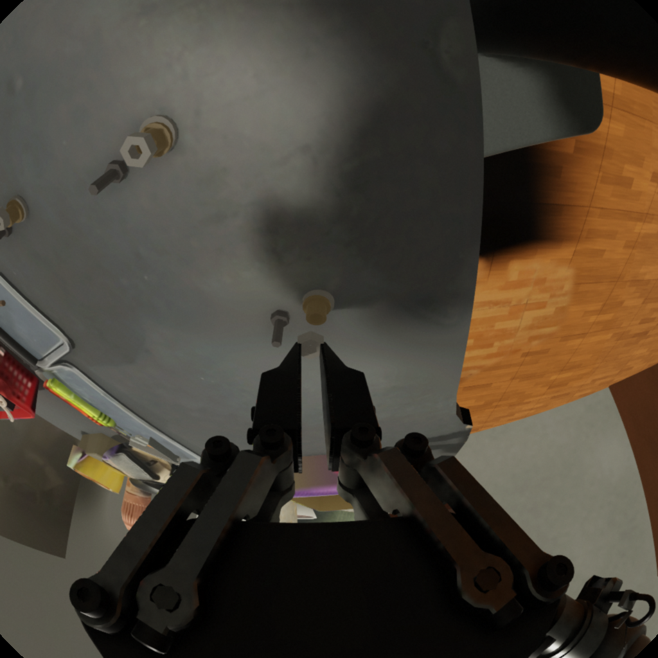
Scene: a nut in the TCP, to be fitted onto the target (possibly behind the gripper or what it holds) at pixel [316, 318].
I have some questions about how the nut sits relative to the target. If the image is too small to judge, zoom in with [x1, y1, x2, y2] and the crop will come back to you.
[280, 300, 380, 400]
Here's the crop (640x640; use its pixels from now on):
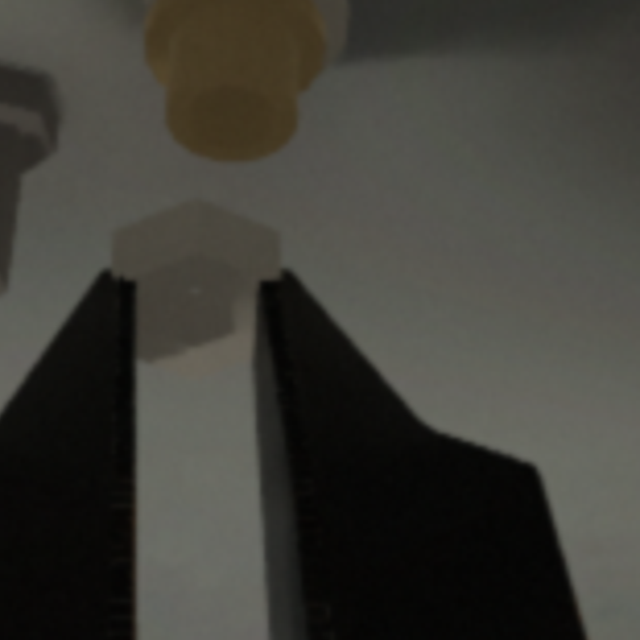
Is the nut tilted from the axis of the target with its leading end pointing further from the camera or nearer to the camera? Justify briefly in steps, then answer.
Leading end at [194, 263]
10 mm back along its center line: [197, 376]
If it were straight, that would be at [188, 383]
The difference has a component of 6.6 px nearer to the camera
At about 8.76 px/mm, that's 6.6 / 8.76 = 0.8 mm
Its rear end leans asin(0.8 / 10) = 5° that way, so its leading end points further from the camera
So: Further
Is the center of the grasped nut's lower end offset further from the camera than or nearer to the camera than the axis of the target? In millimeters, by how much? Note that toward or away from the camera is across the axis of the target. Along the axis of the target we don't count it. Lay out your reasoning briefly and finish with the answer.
Leading end at [194, 263], target at [231, 118]
Gap along the axis ≈ 15.2 mm
Pushed straight on, it lands at [203, 102]
Its miss has a component of 14.8 px nearer to the camera
Scale that way ≈ 9.19 px/mm
Offset = 14.8 / 9.19 = 1.6 mm
So: 1.6 mm nearer
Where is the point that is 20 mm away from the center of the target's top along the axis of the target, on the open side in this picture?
[222, 335]
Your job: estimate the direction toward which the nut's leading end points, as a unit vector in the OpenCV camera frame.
[-0.06, -0.71, 0.70]
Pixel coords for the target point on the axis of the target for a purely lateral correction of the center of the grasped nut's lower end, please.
[225, 279]
